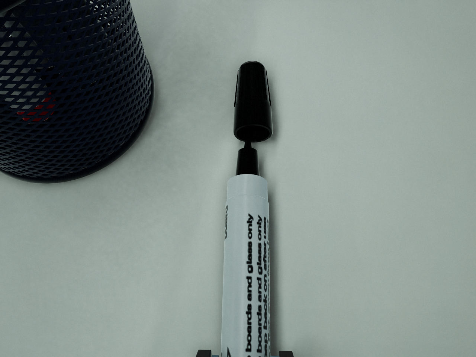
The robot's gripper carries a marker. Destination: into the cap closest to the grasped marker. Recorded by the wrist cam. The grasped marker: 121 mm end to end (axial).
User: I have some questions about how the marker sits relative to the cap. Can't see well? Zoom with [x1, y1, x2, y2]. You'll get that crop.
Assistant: [170, 110, 270, 210]
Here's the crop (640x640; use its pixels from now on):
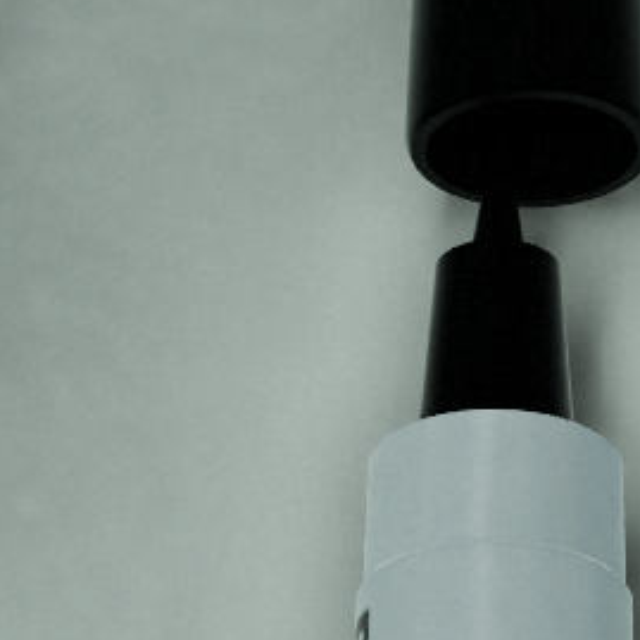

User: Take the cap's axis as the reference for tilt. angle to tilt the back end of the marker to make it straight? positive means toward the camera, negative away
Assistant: -4°

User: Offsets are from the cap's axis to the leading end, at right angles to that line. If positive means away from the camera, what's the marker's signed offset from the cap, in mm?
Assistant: +2.3 mm

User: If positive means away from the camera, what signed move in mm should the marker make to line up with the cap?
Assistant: -2.3 mm

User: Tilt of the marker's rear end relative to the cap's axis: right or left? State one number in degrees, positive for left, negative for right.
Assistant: 1

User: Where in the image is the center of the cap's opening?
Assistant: (531, 151)

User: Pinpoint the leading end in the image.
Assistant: (498, 190)

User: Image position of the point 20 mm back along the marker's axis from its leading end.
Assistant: (495, 468)

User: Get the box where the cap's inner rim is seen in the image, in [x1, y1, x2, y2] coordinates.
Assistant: [426, 98, 636, 200]

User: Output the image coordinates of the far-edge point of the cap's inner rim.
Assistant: (531, 201)

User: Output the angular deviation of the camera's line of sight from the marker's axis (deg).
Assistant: 58

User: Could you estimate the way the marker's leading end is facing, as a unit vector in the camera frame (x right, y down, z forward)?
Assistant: [0.02, -0.89, 0.46]

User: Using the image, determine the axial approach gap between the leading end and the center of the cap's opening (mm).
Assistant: 1.5

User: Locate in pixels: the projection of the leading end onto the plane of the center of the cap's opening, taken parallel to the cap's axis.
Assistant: (498, 169)

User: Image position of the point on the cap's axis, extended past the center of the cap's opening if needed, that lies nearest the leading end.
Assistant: (531, 172)
